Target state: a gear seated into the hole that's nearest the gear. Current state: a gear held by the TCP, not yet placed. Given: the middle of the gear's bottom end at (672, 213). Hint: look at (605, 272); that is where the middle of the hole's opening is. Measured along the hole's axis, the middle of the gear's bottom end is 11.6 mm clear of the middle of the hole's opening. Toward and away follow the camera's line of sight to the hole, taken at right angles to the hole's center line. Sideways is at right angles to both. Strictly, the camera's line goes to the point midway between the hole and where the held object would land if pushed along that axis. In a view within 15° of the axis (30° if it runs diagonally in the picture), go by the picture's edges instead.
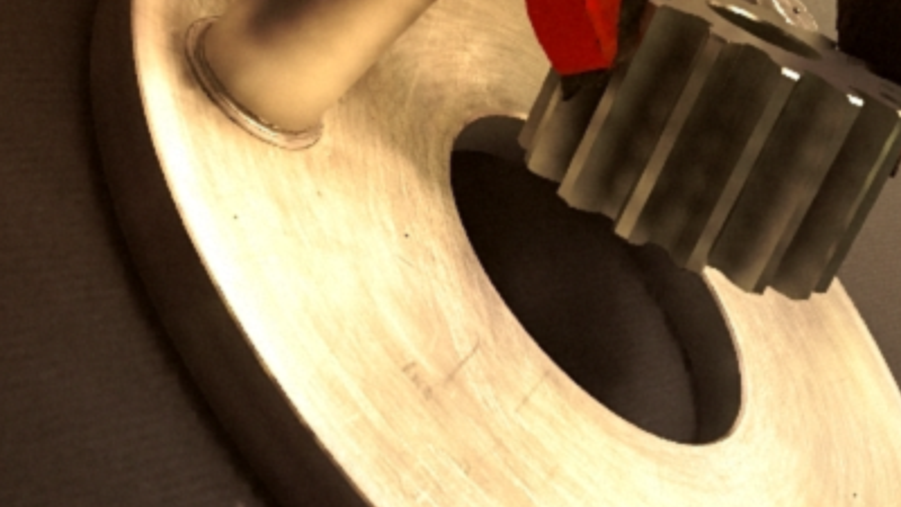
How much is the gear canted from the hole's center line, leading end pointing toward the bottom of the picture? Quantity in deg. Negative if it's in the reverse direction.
23

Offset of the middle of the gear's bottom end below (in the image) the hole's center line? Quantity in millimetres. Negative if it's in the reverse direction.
-0.2
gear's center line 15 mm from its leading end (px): (726, 106)
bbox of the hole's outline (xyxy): [452, 112, 743, 443]
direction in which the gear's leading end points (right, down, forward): [-0.42, 0.85, 0.32]
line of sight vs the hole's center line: 64°
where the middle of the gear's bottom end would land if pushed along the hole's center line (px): (608, 267)
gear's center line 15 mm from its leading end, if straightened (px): (761, 139)
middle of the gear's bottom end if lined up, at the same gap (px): (670, 217)
